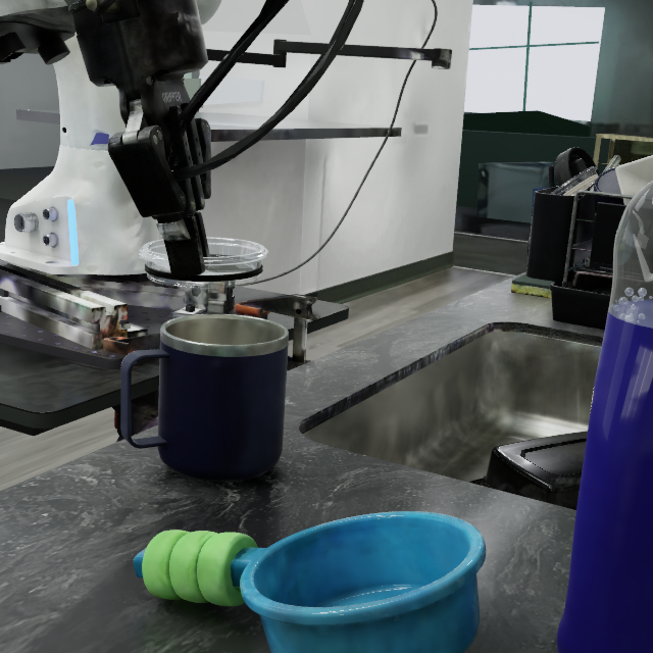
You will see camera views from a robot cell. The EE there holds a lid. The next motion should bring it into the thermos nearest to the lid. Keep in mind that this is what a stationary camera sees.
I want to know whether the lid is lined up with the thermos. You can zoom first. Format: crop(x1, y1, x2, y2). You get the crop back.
crop(40, 170, 350, 480)
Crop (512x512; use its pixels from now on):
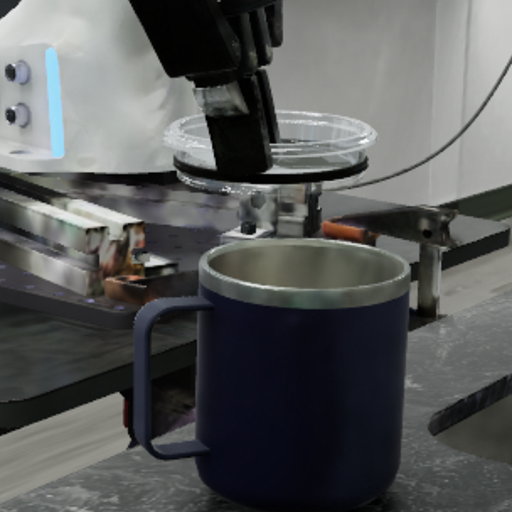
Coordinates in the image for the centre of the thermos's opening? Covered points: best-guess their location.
(306, 262)
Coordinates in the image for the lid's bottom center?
(271, 178)
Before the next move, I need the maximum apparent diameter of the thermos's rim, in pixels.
197 px
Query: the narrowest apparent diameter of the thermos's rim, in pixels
49 px
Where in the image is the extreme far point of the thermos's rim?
(305, 238)
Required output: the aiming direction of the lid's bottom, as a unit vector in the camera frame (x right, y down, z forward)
[-0.03, 0.97, 0.25]
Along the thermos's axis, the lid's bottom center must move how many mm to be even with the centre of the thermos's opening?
32.9 mm
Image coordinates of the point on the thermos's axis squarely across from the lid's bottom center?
(309, 186)
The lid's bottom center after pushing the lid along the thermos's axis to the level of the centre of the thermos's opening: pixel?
(268, 253)
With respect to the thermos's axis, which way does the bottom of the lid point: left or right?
Right
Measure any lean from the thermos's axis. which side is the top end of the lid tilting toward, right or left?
left
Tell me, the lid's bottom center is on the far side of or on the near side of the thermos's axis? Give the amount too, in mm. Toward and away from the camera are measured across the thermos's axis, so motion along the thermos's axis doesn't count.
Can't tell exactly from this view: somewhere between 5.0 mm to the far side and 18.0 mm to the far side. I'd look again from closer, or from another side.
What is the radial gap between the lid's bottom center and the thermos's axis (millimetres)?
20.8 mm
